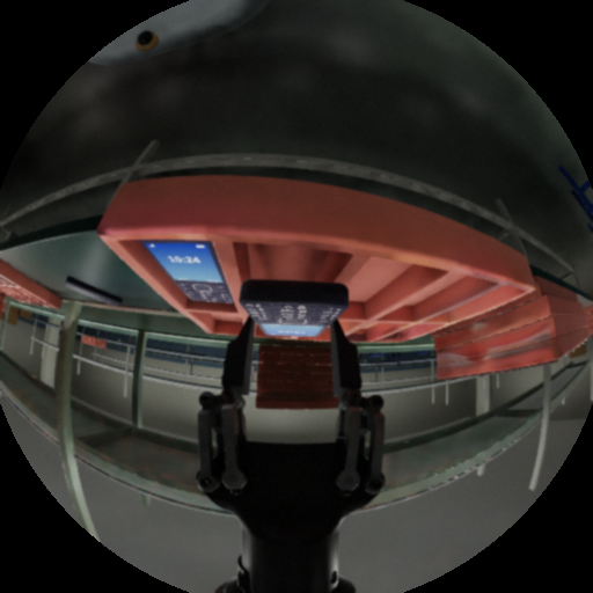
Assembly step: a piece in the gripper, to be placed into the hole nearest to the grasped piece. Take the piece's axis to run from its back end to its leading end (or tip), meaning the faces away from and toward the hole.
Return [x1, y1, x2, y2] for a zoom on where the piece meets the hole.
[130, 150, 420, 440]
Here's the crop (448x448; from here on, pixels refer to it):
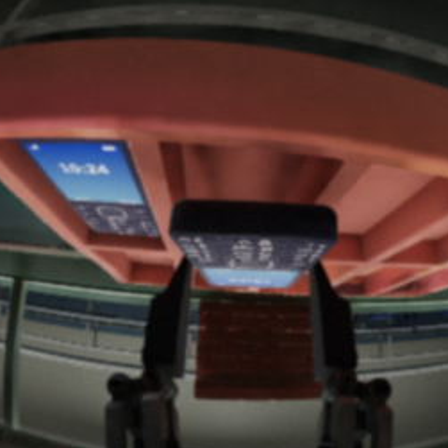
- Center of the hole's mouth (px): (236, 221)
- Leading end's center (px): (251, 245)
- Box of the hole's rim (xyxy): [158, 141, 345, 258]
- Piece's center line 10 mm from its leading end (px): (250, 265)
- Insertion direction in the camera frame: [0.03, -0.94, 0.34]
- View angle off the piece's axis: 76°
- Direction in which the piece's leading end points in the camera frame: [0.03, -0.95, 0.30]

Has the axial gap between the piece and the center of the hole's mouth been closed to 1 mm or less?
No
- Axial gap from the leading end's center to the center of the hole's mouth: 13.7 mm
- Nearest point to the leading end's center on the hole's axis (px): (235, 246)
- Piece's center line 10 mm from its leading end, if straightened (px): (251, 265)
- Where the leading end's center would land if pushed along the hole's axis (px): (252, 220)

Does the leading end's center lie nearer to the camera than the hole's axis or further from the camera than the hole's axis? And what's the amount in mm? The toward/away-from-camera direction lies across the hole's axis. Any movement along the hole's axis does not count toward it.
Hard to tell from this view: somewhere between 9.0 mm nearer and 3.0 mm further. A closer look or another angle would help.

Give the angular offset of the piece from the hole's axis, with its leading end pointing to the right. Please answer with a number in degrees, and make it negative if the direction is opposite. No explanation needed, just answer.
0

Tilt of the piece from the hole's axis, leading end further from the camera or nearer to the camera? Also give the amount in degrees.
Nearer, 3°

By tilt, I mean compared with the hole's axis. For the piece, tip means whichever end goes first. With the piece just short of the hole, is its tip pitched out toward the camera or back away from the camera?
Out toward the camera

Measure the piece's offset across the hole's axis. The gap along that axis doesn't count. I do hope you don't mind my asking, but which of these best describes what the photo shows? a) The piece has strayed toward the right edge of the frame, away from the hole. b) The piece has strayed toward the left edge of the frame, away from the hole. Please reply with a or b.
a

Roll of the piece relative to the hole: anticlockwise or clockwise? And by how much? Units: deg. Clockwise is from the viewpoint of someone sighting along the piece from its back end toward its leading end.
Anticlockwise, 6°
